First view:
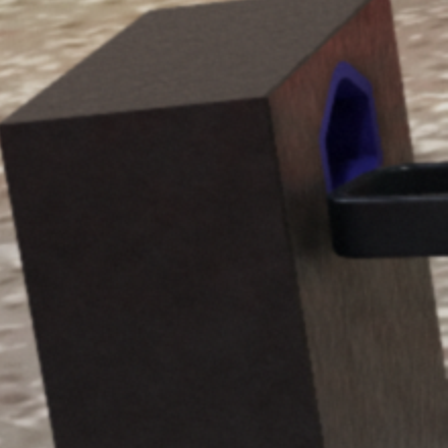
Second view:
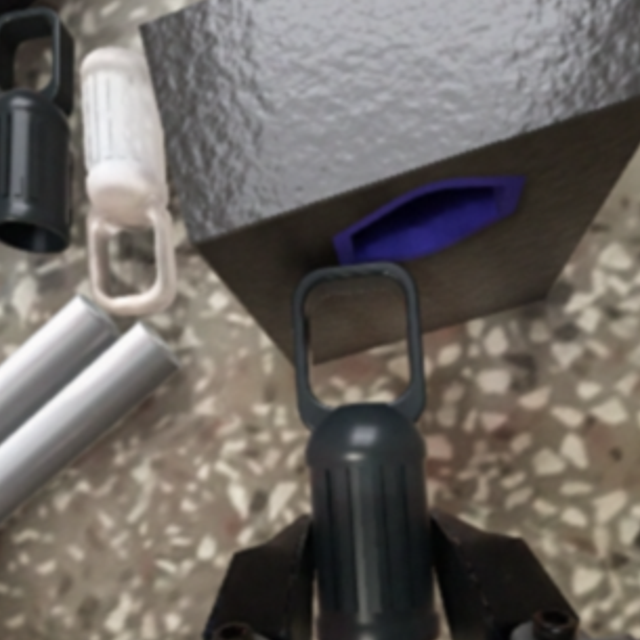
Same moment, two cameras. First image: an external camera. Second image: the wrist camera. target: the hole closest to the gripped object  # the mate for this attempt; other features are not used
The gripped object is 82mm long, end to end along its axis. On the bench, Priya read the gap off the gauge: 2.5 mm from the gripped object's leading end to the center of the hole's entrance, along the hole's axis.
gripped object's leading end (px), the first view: [348, 210]
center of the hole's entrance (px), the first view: [351, 149]
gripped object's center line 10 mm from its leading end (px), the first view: [403, 209]
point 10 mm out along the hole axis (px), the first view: [408, 143]
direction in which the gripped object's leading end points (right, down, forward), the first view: [-0.85, 0.01, 0.53]
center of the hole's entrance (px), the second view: [426, 224]
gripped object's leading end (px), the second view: [352, 272]
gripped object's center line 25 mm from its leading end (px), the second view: [360, 381]
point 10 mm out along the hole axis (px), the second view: [438, 268]
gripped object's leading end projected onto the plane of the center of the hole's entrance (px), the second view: [350, 262]
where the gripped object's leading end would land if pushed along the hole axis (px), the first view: [333, 212]

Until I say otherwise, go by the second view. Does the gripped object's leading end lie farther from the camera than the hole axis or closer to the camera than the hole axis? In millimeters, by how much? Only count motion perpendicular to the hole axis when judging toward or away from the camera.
5 mm farther

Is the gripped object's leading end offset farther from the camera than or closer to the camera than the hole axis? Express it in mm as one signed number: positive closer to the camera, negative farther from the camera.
-5

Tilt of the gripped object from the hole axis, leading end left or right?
right

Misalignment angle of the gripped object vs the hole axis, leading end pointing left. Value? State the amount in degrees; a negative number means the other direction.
-10
